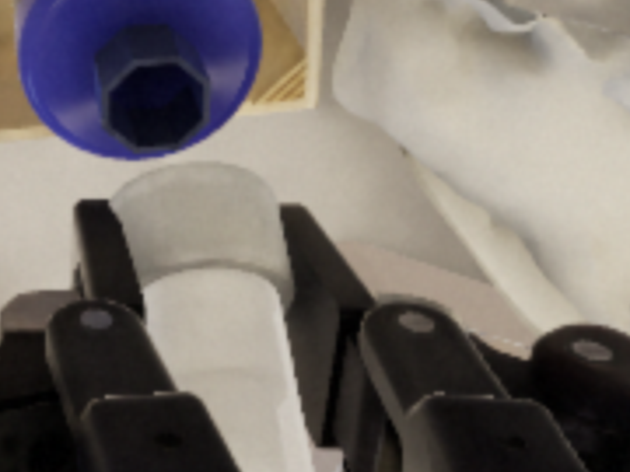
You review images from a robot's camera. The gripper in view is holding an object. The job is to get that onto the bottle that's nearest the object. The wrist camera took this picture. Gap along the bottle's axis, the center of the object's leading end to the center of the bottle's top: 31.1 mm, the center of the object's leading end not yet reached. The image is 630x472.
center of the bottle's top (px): [156, 106]
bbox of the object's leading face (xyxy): [104, 160, 277, 258]
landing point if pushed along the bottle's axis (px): [158, 115]

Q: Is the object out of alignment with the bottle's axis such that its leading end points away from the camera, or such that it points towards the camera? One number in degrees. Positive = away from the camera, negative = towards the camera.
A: -18

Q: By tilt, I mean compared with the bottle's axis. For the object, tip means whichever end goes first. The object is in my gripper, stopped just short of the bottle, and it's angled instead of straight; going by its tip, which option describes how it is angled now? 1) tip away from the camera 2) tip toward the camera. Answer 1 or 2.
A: 2

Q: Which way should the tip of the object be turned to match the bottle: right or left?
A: Left

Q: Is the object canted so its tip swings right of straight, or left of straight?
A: Right

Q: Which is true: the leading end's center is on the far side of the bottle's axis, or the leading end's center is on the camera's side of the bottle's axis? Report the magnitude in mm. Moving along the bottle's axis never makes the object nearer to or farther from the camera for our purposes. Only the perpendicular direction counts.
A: far side, 2.1 mm
